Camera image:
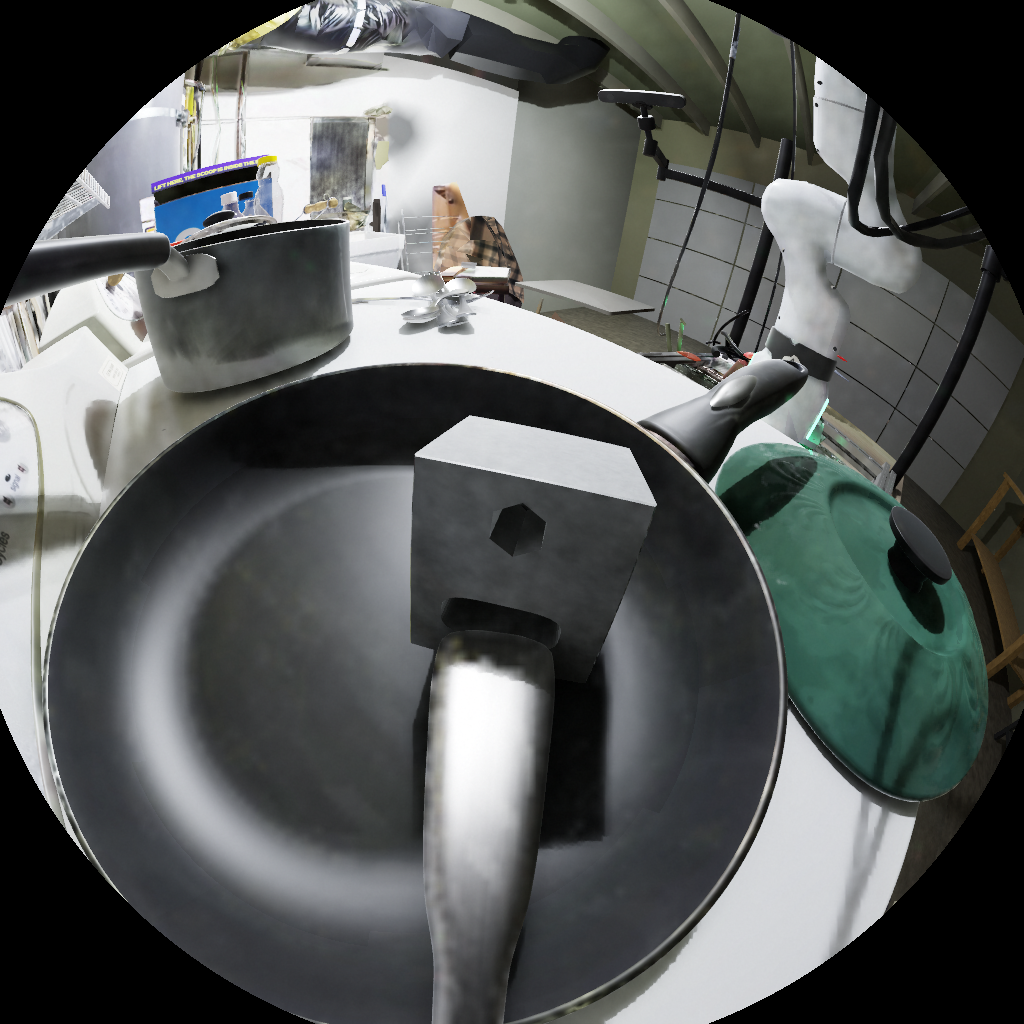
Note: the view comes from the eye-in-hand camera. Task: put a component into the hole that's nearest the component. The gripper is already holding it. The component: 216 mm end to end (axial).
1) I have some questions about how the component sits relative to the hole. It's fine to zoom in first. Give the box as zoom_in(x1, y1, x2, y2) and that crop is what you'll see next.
zoom_in(200, 520, 700, 1020)
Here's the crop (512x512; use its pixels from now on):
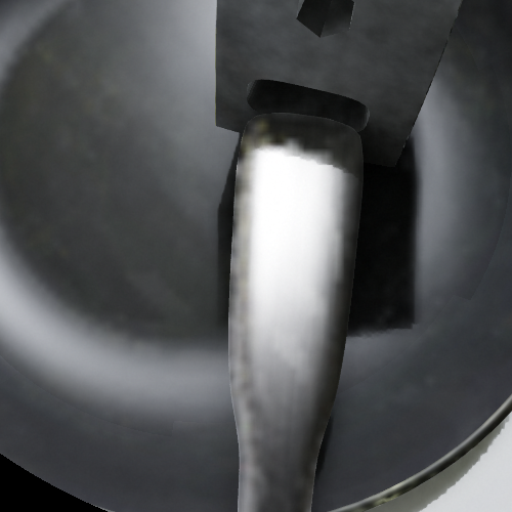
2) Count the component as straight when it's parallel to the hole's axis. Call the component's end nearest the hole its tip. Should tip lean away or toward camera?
away
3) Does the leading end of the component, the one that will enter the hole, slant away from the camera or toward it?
toward
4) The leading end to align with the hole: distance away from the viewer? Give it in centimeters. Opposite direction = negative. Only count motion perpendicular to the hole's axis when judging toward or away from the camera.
-0.2
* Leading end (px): (304, 118)
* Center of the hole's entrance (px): (306, 107)
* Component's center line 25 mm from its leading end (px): (295, 231)
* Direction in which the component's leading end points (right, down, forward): [0.03, -0.50, 0.87]
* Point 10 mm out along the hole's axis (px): (296, 143)
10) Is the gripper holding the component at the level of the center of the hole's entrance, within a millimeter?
Yes
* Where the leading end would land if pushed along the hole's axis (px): (305, 116)
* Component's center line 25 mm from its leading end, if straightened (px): (274, 222)
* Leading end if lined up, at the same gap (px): (305, 110)
